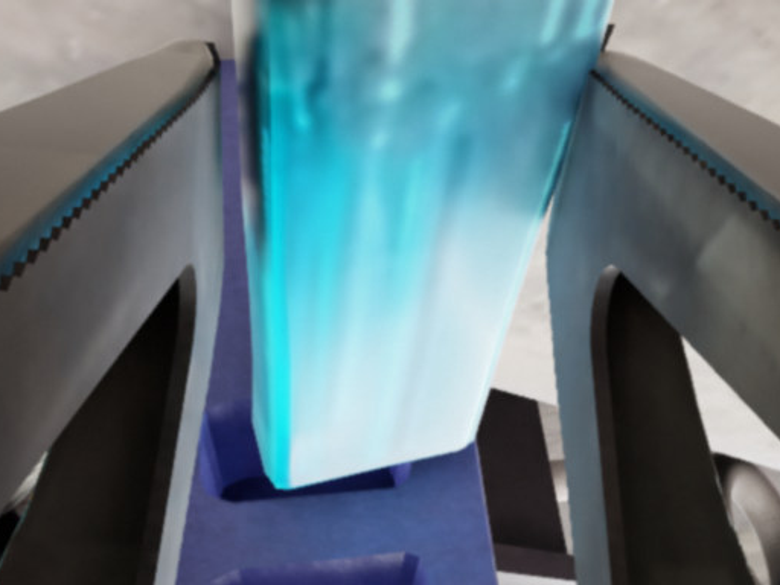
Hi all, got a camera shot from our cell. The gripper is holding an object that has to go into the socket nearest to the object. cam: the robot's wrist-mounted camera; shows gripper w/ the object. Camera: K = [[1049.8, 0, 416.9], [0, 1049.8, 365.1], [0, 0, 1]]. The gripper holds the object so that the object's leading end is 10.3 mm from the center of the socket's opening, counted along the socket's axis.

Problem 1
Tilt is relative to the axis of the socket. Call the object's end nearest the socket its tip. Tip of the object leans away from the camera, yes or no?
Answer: No

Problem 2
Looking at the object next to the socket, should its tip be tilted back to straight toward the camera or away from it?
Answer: Its tip should be tilted back away from the camera.

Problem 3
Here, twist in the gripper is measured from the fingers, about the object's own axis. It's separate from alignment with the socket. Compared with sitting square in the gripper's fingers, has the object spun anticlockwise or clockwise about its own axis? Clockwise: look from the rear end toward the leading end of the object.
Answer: Anticlockwise

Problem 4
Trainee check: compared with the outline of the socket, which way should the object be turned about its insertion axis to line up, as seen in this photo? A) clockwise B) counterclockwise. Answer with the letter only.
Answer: A

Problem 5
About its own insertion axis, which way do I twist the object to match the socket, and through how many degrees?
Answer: Clockwise, through 10.4 degrees.

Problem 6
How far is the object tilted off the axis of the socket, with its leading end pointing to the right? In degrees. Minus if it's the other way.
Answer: -0.4

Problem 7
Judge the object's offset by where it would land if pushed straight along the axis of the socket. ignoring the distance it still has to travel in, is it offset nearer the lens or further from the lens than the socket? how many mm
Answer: nearer the lens, 3.2 mm

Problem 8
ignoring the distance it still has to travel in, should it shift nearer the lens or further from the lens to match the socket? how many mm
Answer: further from the lens, 3.2 mm

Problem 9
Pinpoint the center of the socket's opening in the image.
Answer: [306, 443]

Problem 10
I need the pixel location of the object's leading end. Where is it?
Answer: [364, 434]

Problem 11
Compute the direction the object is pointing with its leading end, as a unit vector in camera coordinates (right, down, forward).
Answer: [-0.08, 0.55, 0.83]

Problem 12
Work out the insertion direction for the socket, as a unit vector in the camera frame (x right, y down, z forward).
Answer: [-0.07, 0.46, 0.89]

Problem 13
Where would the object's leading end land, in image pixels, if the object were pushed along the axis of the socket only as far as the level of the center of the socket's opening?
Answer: [361, 468]

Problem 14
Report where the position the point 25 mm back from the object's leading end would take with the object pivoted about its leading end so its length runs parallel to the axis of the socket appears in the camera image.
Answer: [372, 326]

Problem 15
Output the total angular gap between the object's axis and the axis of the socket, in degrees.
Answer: 6.2
